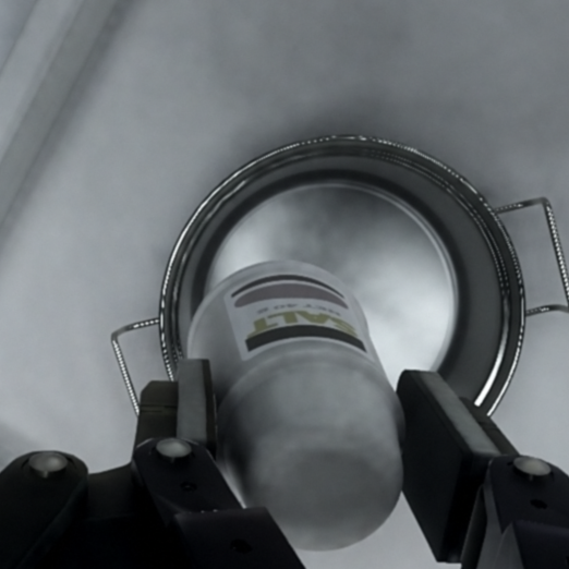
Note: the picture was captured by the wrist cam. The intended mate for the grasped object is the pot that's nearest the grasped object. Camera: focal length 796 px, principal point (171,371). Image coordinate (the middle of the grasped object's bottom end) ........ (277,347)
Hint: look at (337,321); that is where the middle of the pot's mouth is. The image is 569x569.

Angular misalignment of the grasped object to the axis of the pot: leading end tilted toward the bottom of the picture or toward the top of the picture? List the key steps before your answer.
Leading end at (277,347)
50 mm back along its center line: (308,440)
If it were straight, that would be at (283,382)
The difference has a component of 58.6 px toward the bottom of the picture
At about 5.03 px/mm, that's 58.6 / 5.03 = 11.7 mm
Its back end leans asin(11.7 / 50) = 14° that way, so its leading end points toward the top of the picture
Final answer: Up

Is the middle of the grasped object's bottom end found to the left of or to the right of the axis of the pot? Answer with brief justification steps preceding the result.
Leading end at (277,347), pot at (337,321)
Gap along the axis ≈ 19.9 mm
Pushed straight in, it lands at (275,337)
Its miss has a component of 62.3 px to the left
Scale that way ≈ 3.66 px/mm
Offset = 62.3 / 3.66 = 17.0 mm
Final answer: Left

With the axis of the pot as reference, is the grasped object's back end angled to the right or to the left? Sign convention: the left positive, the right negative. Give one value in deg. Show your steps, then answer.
Leading end at (277,347)
50 mm back along its center line: (308,440)
If it were straight, that would be at (283,382)
The difference has a component of 26.4 px to the right
At about 5.2 px/mm, that's 26.4 / 5.2 = 5.1 mm
Its back end leans asin(5.1 / 50) = 6° that way, so its leading end points to the left
Final answer: -6

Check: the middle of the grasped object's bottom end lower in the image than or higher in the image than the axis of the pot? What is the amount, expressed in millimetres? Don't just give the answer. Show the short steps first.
Leading end at (277,347), pot at (337,321)
Gap along the axis ≈ 19.9 mm
Pushed straight in, it lands at (275,337)
Its miss has a component of 16.4 px toward the bottom of the picture
Scale that way ≈ 3.59 px/mm
Offset = 16.4 / 3.59 = 4.6 mm
Final answer: 4.6 mm lower

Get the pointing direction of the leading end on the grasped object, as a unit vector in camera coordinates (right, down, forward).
[0.00, -0.39, 0.92]

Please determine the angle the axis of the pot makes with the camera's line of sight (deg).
8

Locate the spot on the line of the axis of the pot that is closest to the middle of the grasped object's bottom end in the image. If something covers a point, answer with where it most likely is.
(345,330)

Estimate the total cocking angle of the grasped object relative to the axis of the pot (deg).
15
